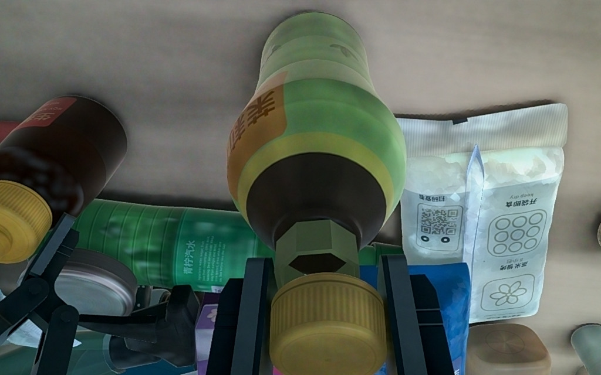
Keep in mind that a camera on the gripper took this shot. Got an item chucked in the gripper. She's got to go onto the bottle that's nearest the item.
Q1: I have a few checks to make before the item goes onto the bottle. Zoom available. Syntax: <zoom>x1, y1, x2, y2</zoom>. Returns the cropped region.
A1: <zoom>230, 175, 430, 375</zoom>
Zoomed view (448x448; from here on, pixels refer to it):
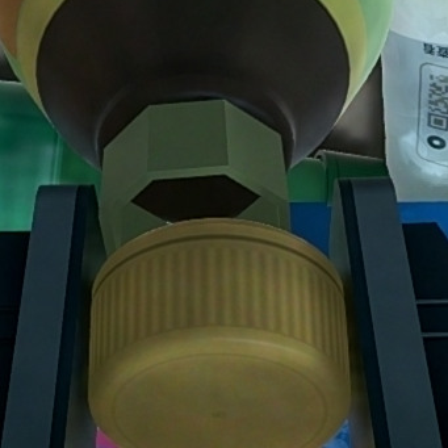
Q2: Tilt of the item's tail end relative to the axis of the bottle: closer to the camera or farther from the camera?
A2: Farther
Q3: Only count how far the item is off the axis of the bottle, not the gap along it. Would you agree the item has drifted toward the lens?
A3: No
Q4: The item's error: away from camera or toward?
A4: Away from the camera.
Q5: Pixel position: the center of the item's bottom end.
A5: [217, 295]
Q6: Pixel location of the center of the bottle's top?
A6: [197, 237]
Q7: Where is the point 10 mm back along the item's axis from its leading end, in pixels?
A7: [218, 365]
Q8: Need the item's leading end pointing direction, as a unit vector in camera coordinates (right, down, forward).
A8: [0.03, -0.63, 0.77]
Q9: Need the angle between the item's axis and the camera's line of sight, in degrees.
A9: 54
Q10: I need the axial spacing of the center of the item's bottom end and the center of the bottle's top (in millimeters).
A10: 7.0
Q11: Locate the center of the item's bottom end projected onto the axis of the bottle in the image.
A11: [198, 279]
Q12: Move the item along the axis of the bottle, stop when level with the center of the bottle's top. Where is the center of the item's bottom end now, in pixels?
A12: [215, 253]
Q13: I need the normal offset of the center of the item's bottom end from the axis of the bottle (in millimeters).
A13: 3.9
